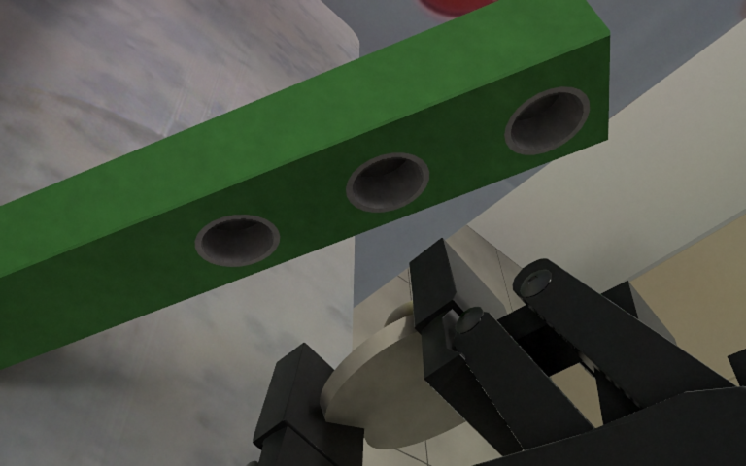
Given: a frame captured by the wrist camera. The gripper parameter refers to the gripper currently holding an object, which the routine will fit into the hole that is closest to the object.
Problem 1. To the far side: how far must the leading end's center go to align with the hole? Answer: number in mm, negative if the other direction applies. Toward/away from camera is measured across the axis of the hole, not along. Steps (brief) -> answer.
Leading end at [408, 310], hole at [388, 184]
Gap along the axis ≈ 25.3 mm
Pushed straight in, it lands at [377, 211]
Its miss has a component of 22.9 px to the far side
Scale that way ≈ 3.02 px/mm
Offset = 22.9 / 3.02 = 7.6 mm
=> -7.6
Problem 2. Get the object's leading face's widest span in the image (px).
56 px
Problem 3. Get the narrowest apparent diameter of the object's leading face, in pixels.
27 px
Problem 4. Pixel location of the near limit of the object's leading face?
[403, 297]
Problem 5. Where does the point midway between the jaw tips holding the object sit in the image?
[385, 344]
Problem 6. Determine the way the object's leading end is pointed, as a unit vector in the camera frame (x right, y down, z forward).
[-0.36, -0.72, 0.59]
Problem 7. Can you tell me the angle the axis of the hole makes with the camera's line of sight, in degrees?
50 deg
